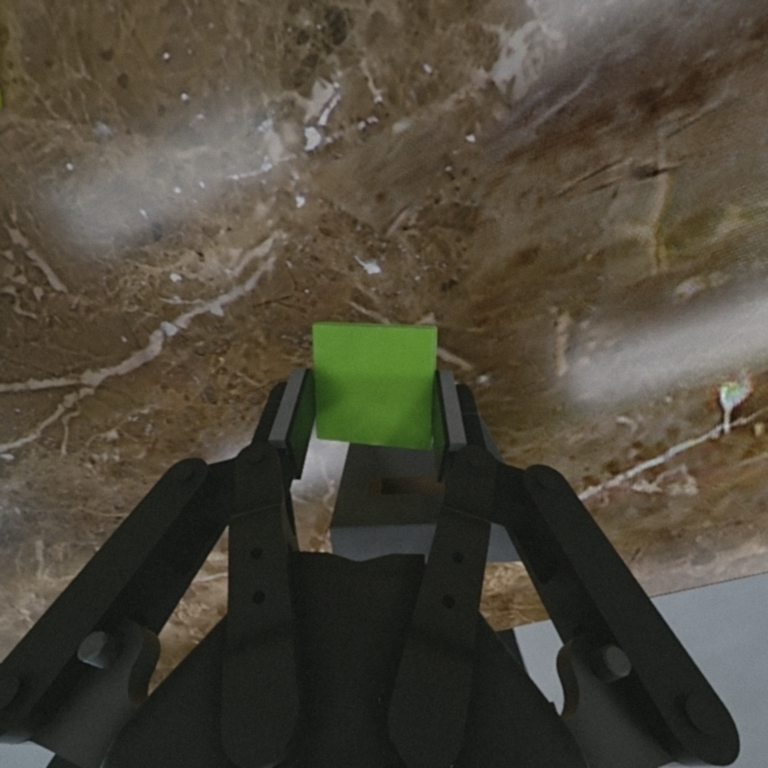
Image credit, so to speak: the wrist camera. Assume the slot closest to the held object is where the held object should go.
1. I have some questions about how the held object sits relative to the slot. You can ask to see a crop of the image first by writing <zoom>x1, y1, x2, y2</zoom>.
<zoom>210, 180, 560, 530</zoom>
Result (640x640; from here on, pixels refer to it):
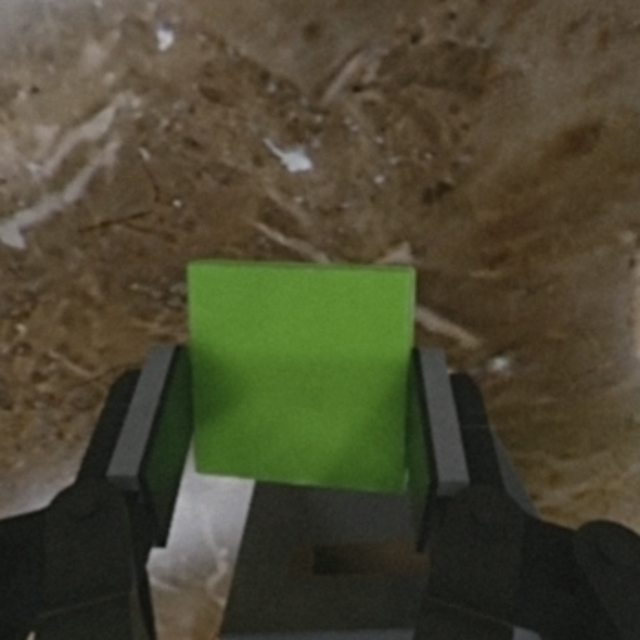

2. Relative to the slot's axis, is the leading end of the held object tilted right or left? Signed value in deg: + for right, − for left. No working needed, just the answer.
-4

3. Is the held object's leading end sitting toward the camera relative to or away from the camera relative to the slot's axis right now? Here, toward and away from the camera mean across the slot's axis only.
Toward

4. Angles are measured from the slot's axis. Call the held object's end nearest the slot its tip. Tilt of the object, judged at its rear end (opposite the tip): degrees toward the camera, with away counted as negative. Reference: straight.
-6°

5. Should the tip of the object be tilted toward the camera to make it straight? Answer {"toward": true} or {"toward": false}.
{"toward": false}

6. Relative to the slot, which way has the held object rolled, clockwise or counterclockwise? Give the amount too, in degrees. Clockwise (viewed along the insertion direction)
Clockwise, 10 degrees

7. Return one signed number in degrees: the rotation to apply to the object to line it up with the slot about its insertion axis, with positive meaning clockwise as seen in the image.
-10

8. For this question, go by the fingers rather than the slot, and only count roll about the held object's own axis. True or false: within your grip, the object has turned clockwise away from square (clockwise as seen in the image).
True

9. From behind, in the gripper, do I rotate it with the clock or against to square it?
against
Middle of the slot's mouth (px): (414,556)
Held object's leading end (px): (300,477)
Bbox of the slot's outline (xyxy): [310, 538, 525, 575]
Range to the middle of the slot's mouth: 16.6 cm
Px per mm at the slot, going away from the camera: 2.5
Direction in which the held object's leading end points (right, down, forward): [-0.01, 0.97, 0.24]
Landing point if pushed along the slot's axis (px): (307,567)
